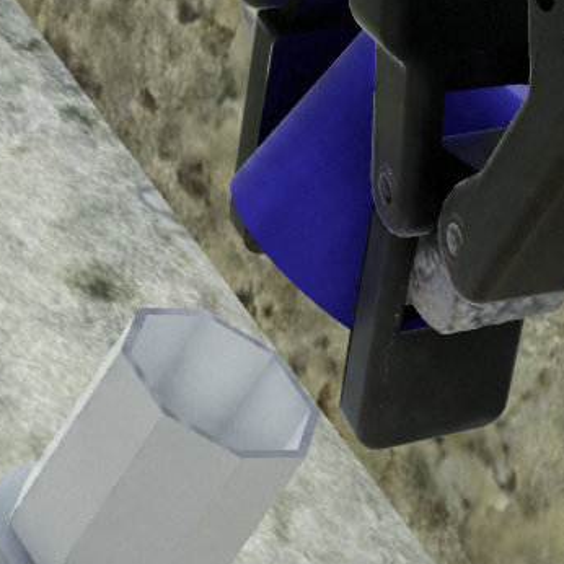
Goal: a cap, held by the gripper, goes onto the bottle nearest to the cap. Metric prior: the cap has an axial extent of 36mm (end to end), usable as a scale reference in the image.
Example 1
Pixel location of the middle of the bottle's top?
(222, 382)
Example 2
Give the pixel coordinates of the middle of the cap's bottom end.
(337, 265)
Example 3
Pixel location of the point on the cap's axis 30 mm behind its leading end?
(483, 100)
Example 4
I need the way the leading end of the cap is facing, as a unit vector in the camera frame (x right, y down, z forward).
[-0.65, 0.70, 0.29]
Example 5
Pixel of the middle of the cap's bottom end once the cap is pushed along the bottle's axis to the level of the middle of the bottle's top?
(260, 380)
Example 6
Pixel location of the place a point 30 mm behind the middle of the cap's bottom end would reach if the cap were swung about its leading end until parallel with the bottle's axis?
(452, 94)
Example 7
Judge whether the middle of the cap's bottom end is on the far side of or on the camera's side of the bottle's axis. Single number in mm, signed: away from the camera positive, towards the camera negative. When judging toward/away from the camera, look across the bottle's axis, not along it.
+5.8
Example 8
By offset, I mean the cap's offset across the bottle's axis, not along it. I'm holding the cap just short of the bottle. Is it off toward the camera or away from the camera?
It's off away from the camera.
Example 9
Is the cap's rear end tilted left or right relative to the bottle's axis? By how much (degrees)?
Right, 7.1 degrees
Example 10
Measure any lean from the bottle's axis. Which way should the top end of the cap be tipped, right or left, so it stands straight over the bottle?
It should be tipped left.
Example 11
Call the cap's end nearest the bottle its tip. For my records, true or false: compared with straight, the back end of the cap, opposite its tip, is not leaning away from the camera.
False
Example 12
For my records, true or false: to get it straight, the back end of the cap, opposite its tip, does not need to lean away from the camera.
True
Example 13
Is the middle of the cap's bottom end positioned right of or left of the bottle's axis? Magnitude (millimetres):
Right, 4.1 mm
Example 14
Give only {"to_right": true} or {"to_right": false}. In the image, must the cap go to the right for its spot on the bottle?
{"to_right": false}
